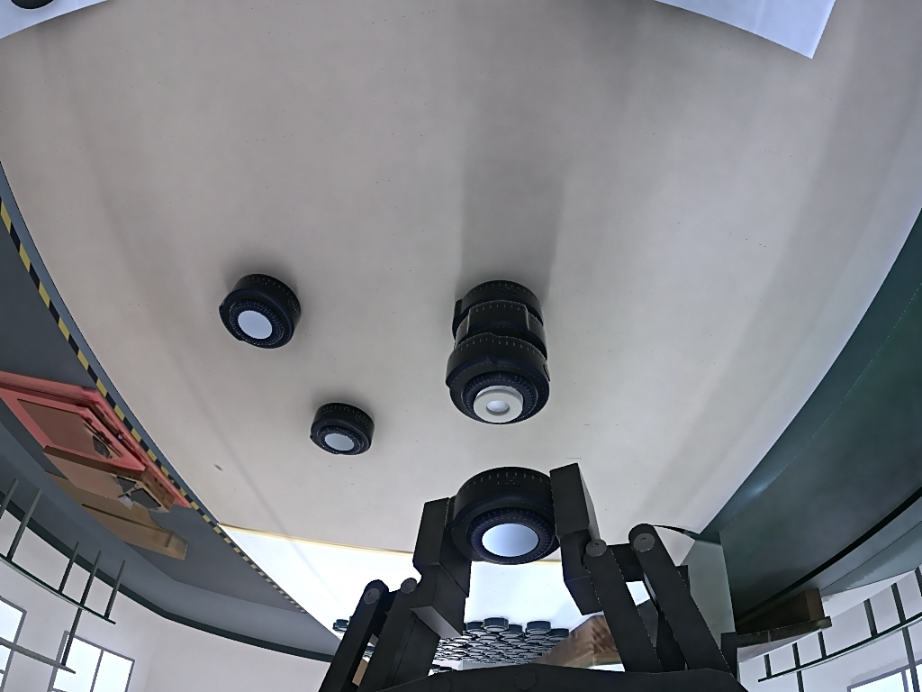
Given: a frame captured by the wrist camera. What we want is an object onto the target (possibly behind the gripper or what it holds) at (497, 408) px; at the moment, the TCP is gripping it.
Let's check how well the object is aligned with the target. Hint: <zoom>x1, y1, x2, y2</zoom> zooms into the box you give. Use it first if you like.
<zoom>350, 310, 630, 590</zoom>
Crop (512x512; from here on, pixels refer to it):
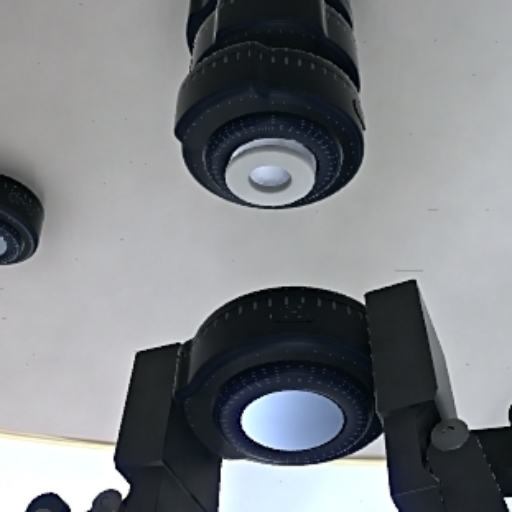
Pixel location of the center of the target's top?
x=269, y=180
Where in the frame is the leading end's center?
x=286, y=357
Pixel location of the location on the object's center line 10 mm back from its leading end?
x=286, y=411
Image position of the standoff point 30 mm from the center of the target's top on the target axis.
x=265, y=351
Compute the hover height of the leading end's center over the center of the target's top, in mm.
27
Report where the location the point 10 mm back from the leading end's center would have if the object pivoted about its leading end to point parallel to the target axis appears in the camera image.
x=285, y=420
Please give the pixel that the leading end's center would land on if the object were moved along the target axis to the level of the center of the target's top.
x=288, y=208
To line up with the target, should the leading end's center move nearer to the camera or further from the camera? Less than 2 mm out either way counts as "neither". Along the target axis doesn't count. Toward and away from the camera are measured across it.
nearer
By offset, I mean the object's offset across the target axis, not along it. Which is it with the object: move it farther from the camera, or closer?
Move it closer to the camera, 7 mm.
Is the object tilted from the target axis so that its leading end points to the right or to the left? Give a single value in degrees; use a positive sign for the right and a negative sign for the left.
-0.2
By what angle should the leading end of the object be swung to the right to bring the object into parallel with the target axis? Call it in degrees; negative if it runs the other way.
0.2
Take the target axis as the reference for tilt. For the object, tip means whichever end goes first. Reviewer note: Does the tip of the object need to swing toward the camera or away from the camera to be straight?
The tip needs to swing 14.7° toward the camera.
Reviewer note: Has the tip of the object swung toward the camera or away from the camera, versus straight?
The tip has swung 14.7° away from the camera.
